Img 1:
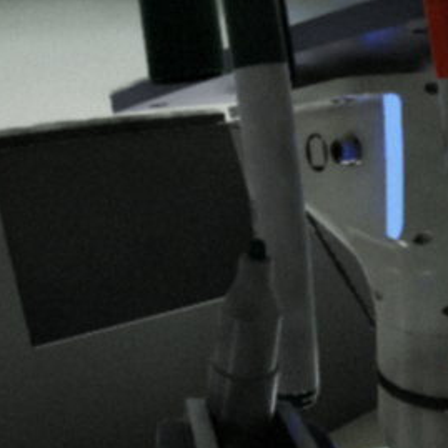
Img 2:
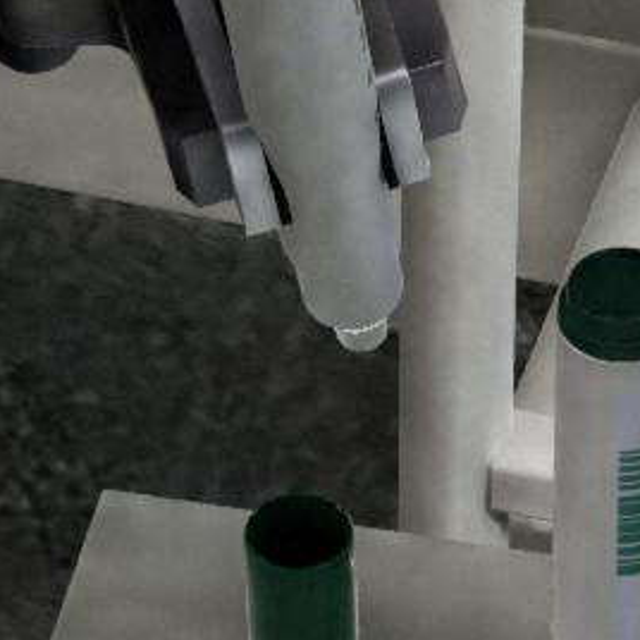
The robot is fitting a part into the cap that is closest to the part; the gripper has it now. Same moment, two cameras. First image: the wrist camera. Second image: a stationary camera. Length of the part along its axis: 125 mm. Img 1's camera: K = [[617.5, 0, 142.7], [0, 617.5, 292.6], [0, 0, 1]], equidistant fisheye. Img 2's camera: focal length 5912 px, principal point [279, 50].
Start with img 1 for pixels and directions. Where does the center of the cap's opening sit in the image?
[188, 77]
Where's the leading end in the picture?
[258, 239]
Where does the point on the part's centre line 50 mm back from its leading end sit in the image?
[237, 431]
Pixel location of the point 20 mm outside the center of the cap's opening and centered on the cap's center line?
[202, 172]
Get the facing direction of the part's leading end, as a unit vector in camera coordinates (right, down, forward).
[0.02, -0.91, -0.41]
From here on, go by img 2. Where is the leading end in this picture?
[365, 346]
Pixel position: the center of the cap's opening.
[298, 532]
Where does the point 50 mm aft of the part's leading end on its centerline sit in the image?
[324, 150]
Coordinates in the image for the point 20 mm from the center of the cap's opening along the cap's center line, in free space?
[297, 434]
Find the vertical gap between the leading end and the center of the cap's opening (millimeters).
36 mm
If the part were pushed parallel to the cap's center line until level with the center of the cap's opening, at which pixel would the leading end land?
[366, 522]
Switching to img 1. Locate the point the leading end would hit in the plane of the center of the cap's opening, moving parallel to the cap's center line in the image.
[234, 72]
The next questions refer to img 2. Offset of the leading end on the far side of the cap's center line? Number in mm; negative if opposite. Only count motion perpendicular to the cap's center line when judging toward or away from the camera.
+2
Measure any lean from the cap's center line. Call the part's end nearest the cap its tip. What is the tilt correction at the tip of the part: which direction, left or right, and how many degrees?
Left, 6°
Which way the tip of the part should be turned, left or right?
It should be turned to the left.
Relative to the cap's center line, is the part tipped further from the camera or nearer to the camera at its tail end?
nearer
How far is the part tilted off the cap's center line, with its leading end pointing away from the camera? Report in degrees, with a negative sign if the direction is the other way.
+14
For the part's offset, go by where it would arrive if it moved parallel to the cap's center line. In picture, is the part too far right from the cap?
Yes
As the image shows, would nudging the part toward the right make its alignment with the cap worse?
Yes
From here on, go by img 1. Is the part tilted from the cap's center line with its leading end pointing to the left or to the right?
right
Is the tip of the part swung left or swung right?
It's swung right.
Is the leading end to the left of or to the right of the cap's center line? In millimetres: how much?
right, 10 mm
